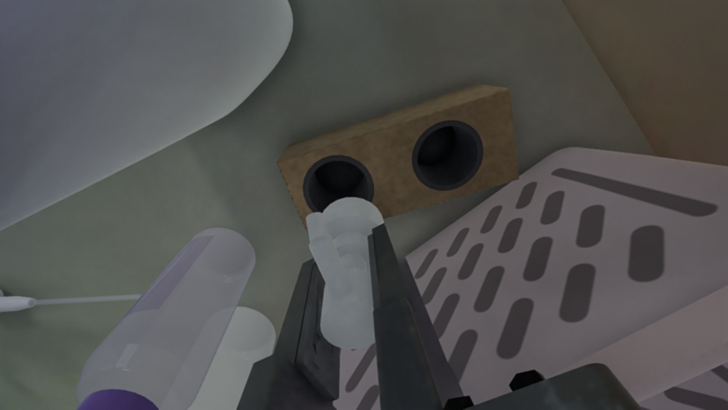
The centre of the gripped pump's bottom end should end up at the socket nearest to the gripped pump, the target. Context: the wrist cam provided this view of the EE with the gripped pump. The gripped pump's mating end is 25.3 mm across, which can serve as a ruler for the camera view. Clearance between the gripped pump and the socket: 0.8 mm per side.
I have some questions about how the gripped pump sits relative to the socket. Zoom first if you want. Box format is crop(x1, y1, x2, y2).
crop(180, 60, 470, 350)
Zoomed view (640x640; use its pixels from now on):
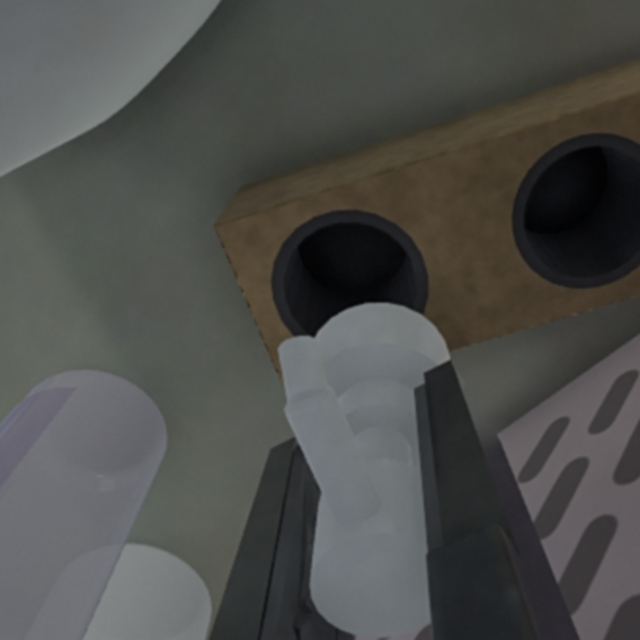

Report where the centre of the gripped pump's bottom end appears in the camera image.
[379, 367]

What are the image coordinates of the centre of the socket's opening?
[350, 287]

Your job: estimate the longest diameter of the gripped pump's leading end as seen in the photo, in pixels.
143

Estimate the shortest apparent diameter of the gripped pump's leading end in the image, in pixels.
128

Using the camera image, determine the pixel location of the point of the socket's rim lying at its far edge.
[351, 348]

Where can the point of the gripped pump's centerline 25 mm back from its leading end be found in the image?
[378, 446]

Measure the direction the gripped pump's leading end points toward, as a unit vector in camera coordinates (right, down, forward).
[-0.03, -0.39, 0.92]

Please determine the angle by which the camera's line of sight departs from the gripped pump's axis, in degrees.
27

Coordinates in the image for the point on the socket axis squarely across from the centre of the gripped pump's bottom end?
[348, 335]

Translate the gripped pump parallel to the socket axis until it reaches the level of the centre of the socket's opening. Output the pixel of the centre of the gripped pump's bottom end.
[376, 315]

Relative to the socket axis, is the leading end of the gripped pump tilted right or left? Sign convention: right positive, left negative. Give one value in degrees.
1

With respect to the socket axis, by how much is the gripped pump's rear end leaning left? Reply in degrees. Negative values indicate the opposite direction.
1

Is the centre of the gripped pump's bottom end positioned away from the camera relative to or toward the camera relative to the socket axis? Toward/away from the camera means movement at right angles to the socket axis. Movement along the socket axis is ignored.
away

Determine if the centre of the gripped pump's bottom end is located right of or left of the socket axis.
right

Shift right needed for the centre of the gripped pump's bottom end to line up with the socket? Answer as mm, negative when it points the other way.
-5.2

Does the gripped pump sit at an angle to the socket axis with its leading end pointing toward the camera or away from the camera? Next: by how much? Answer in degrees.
1° away
